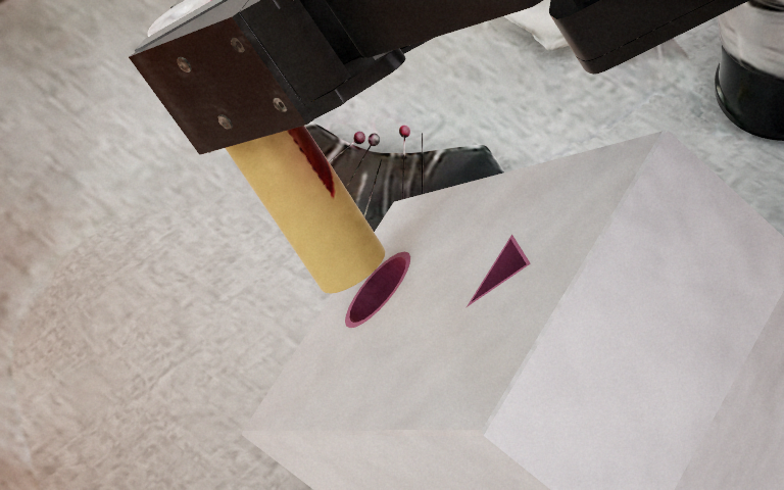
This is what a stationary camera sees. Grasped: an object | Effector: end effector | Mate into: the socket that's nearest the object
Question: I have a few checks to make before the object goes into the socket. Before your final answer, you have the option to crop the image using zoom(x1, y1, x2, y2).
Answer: zoom(130, 60, 450, 380)
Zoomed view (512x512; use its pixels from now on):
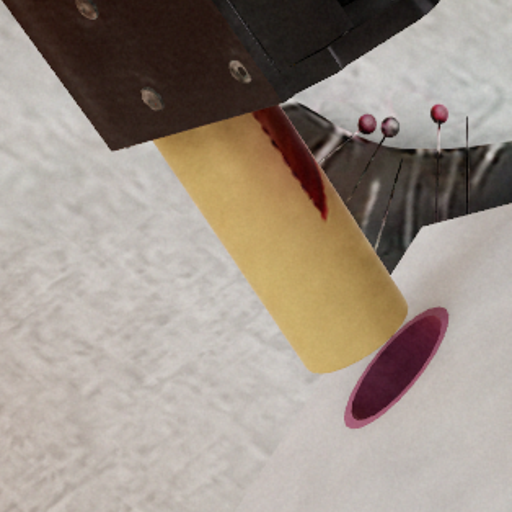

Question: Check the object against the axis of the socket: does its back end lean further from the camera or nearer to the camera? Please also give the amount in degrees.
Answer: Nearer, 5°

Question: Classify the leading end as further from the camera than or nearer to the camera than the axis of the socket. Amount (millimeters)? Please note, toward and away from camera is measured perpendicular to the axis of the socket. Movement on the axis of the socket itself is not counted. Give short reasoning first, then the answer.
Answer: Leading end at (357, 336), socket at (396, 367)
Gap along the axis ≈ 8.3 mm
Pushed straight in, it lands at (400, 371)
Its miss has a component of 6.4 px nearer to the camera
Scale that way ≈ 2.17 px/mm
Offset = 6.4 / 2.17 = 2.9 mm
Final answer: Nearer, 2.9 mm

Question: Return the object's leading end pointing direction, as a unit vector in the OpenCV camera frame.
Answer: [0.51, 0.78, 0.37]

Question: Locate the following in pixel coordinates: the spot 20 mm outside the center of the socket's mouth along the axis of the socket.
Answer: (292, 282)

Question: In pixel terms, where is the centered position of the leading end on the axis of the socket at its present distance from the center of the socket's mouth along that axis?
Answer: (353, 332)

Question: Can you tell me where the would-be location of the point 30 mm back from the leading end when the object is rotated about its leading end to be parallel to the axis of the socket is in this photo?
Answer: (198, 205)
